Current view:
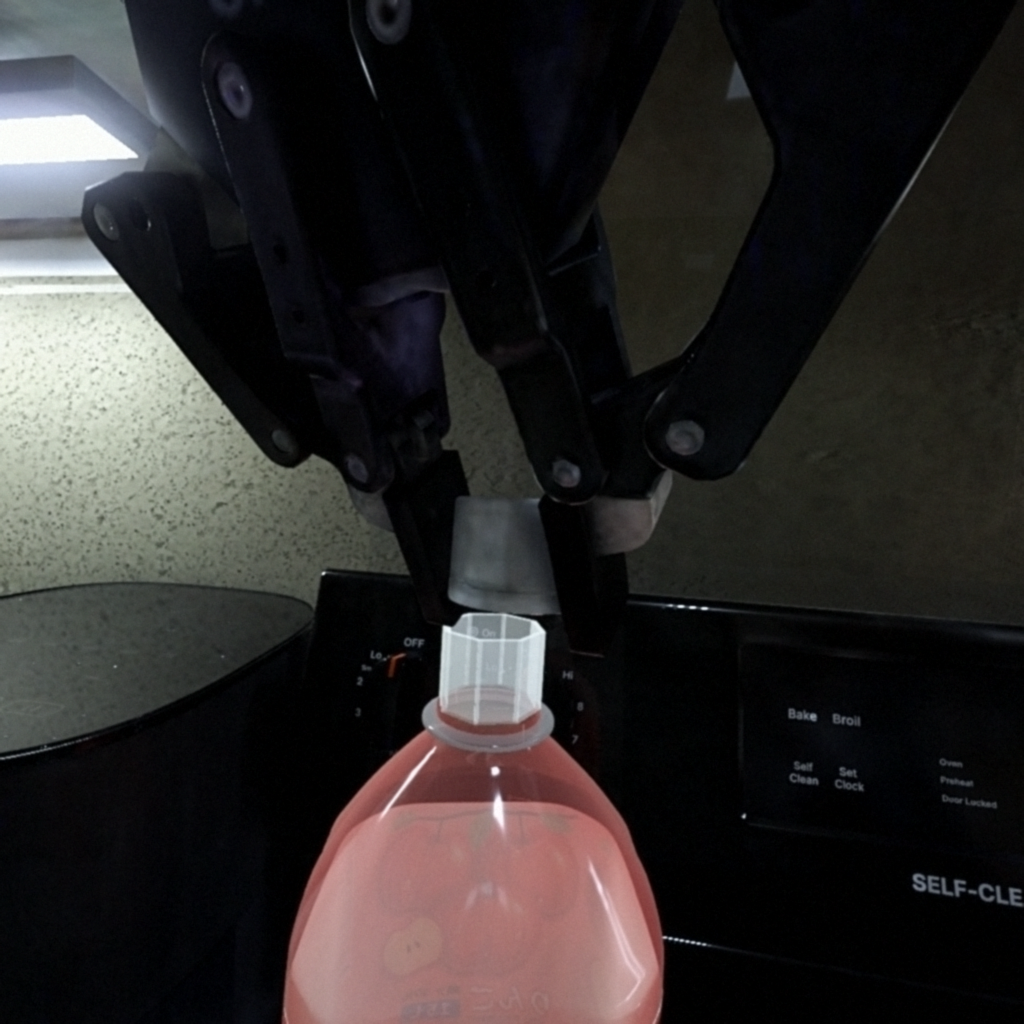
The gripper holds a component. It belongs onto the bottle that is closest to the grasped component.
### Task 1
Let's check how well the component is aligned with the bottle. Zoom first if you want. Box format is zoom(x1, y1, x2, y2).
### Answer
zoom(350, 460, 610, 720)
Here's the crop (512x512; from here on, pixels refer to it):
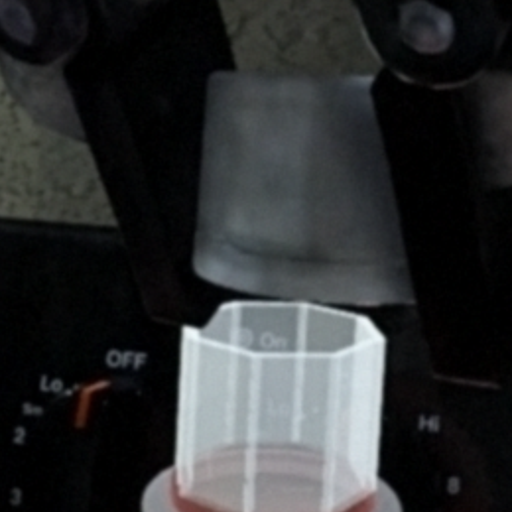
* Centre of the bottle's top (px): (283, 326)
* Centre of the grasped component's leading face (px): (329, 275)
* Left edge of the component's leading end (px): (192, 269)
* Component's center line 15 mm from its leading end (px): (335, 146)
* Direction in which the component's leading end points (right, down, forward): [-0.05, 1.00, 0.02]
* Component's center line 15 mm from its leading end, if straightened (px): (336, 146)
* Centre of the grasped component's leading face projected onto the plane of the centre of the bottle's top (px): (324, 353)
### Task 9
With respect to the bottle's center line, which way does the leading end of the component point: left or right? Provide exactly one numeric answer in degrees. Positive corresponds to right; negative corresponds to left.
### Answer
0
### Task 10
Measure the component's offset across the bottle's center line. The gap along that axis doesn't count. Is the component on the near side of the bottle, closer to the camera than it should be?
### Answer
Yes
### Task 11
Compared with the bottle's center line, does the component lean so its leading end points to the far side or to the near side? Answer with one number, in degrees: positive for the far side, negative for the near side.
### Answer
-1
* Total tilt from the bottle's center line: 1°
